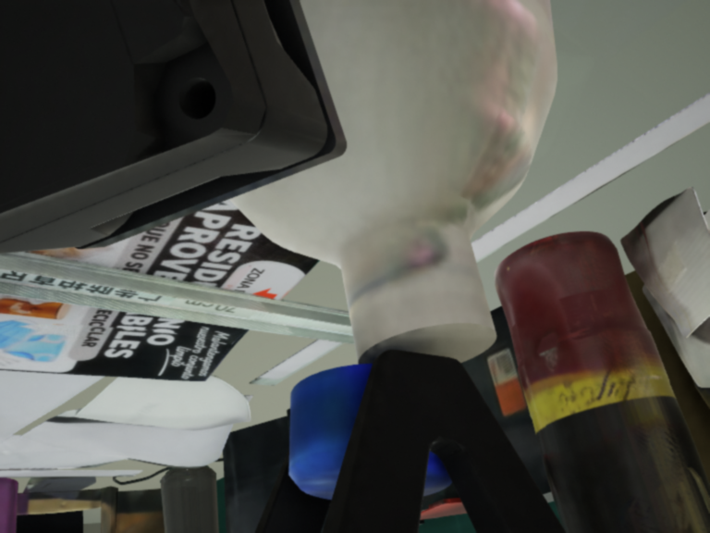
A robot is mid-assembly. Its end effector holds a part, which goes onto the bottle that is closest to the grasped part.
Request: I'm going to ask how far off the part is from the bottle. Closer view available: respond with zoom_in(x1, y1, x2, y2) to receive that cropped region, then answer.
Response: zoom_in(160, 153, 540, 533)
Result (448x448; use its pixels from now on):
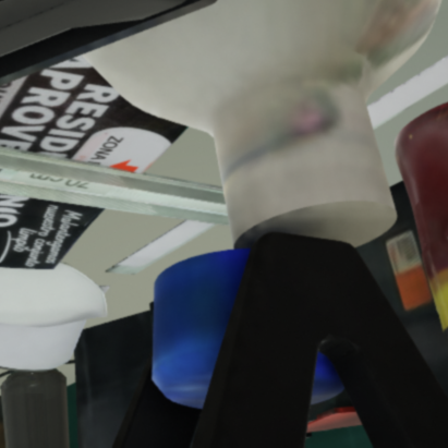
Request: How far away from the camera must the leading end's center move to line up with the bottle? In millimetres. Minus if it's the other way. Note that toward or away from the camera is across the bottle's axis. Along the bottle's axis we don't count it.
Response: -4.1
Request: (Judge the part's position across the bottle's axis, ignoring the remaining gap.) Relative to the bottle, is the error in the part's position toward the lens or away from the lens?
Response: Away from the lens
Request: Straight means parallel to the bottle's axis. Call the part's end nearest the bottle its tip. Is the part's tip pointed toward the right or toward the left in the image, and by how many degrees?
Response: Toward the right, 8°
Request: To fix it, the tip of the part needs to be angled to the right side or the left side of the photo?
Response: It needs to be angled to the left side.
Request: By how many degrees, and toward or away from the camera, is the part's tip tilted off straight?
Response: 6 degrees, away from the camera.
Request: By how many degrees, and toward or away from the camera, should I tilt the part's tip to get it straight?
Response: 6 degrees, toward the camera.
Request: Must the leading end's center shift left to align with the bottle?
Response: No
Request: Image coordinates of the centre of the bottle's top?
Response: (315, 234)
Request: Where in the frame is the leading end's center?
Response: (249, 286)
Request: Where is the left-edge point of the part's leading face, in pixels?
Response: (155, 293)
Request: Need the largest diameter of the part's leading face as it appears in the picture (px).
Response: 191 px
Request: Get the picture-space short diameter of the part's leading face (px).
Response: 69 px
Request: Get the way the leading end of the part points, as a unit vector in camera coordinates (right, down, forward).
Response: [-0.03, -0.85, 0.52]
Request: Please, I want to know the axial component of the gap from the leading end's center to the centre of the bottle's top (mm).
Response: 4.5 mm
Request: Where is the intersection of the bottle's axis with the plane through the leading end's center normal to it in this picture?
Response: (322, 263)
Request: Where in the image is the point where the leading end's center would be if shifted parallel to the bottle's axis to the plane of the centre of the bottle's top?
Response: (244, 257)
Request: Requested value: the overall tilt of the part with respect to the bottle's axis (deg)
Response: 9°
